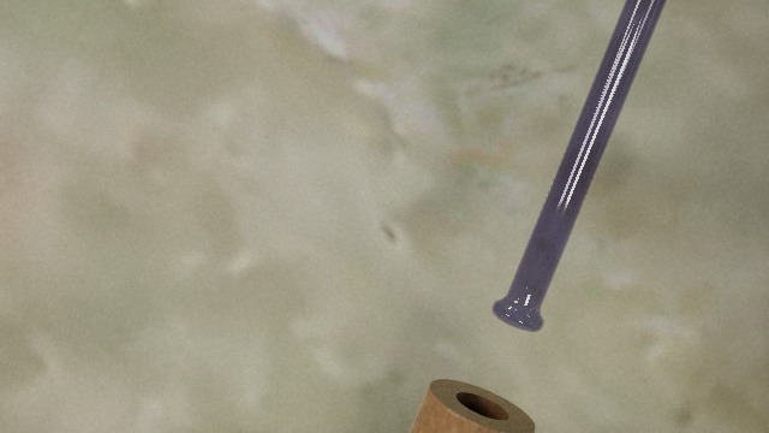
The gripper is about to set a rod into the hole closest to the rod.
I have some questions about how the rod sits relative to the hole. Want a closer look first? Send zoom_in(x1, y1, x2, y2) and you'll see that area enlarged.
zoom_in(350, 43, 740, 433)
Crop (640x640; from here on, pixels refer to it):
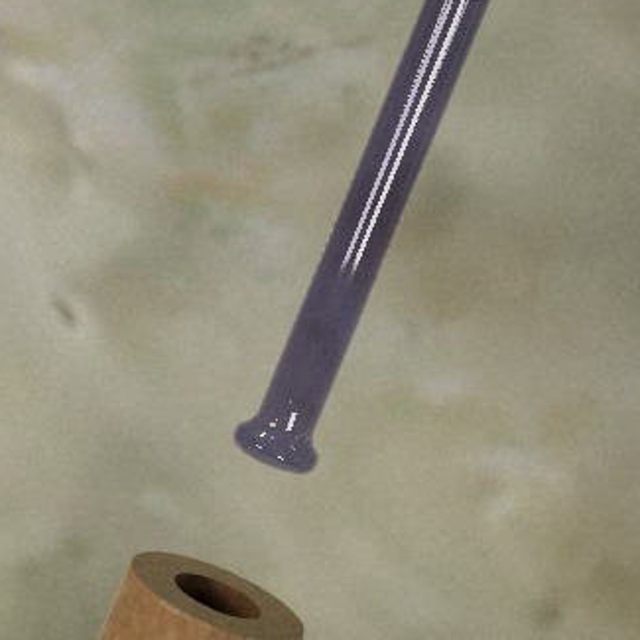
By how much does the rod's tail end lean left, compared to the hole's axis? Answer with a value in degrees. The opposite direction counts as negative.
1
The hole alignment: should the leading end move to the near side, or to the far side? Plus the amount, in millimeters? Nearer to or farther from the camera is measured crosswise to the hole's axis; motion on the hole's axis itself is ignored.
Far side, 5 mm
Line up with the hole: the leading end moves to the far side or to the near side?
Far side
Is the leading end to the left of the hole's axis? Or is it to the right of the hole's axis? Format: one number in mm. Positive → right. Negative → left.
0
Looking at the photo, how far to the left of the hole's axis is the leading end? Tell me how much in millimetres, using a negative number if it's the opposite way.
0
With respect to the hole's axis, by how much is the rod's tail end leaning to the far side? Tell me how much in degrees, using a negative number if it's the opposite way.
1
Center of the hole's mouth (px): [217, 595]
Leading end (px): [270, 461]
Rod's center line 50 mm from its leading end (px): [437, 47]
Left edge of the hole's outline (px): [174, 576]
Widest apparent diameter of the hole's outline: 94 px
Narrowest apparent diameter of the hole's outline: 28 px
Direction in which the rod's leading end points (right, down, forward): [-0.35, 0.92, 0.17]
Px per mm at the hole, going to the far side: 2.6
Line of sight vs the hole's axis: 72 deg
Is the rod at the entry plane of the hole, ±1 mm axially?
No
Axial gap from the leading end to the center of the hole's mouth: 19 mm
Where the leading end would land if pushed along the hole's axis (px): [209, 605]
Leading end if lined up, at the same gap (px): [276, 454]
